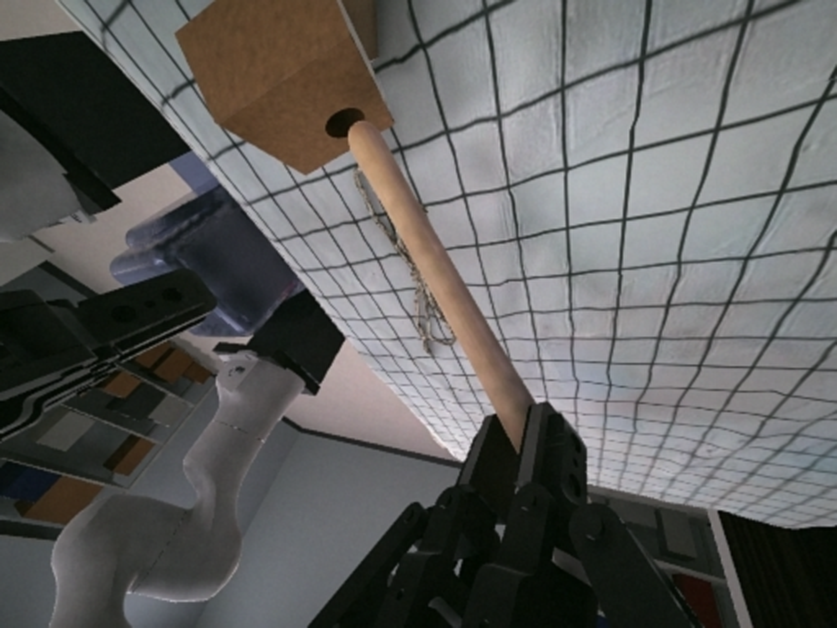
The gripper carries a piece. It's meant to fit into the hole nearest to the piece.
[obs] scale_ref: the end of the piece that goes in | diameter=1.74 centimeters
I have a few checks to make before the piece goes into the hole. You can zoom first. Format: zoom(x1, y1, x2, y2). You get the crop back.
zoom(210, 0, 510, 300)
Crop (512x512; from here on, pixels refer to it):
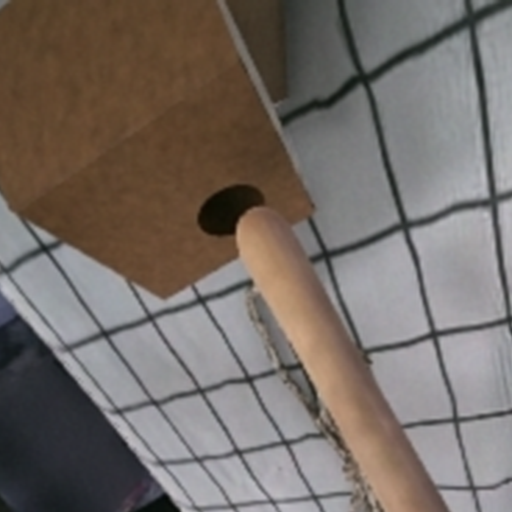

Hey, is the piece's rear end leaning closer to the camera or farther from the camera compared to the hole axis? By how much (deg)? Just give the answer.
10.6° closer

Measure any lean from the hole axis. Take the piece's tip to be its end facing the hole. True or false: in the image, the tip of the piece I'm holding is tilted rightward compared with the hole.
False

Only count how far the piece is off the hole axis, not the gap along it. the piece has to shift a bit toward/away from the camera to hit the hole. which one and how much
away, 14.2 mm

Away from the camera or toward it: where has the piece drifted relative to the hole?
Toward it

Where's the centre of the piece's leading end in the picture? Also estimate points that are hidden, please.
(255, 224)

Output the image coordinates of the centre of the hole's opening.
(231, 212)

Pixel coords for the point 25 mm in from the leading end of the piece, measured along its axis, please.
(294, 293)

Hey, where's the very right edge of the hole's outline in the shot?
(264, 197)

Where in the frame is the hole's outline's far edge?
(240, 231)

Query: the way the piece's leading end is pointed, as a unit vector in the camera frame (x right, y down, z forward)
[-0.47, -0.87, 0.12]

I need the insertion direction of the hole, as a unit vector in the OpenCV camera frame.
[-0.39, -0.92, -0.07]

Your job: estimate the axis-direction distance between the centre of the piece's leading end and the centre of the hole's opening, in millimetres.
14.8

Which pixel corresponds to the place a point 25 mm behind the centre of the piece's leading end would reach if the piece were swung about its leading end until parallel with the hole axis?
(289, 305)

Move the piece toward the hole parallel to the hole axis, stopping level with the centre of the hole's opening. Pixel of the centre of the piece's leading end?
(235, 176)
